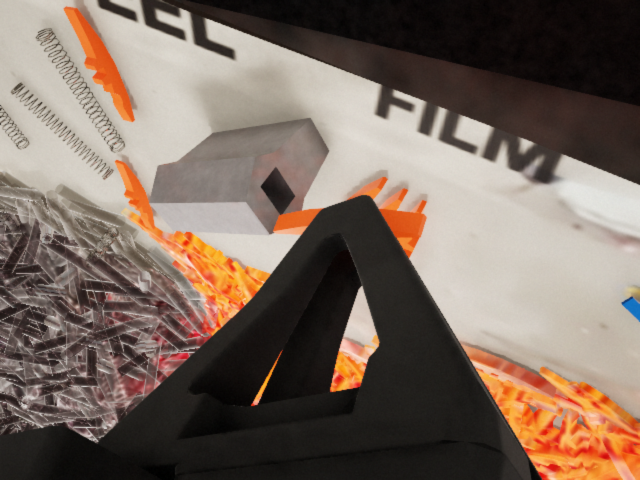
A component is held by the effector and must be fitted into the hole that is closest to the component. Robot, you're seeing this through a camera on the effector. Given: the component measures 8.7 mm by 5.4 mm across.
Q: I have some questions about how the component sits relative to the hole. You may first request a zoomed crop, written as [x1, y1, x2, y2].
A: [130, 110, 340, 320]
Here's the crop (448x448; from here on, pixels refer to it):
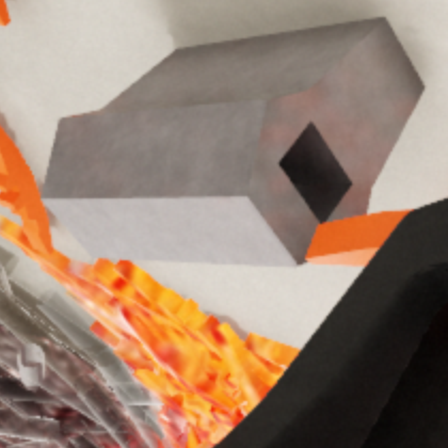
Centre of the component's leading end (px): (314, 243)
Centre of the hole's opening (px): (316, 173)
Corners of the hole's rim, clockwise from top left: (311, 120), (352, 183), (322, 226), (278, 163)
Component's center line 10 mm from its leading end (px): (368, 244)
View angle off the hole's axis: 45°
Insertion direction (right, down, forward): [-0.76, -0.04, 0.65]
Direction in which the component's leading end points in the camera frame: [-0.76, -0.03, 0.65]
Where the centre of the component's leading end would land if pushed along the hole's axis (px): (285, 242)
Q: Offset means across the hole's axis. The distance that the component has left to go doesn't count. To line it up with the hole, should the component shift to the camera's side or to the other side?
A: the other side
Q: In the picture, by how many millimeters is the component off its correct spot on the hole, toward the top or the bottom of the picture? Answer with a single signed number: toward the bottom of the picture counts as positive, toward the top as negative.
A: +9.8 mm
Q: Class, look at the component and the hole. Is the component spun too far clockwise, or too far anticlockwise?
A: anticlockwise
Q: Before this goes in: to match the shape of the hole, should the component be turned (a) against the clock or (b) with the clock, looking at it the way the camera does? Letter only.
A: b
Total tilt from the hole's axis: 0°
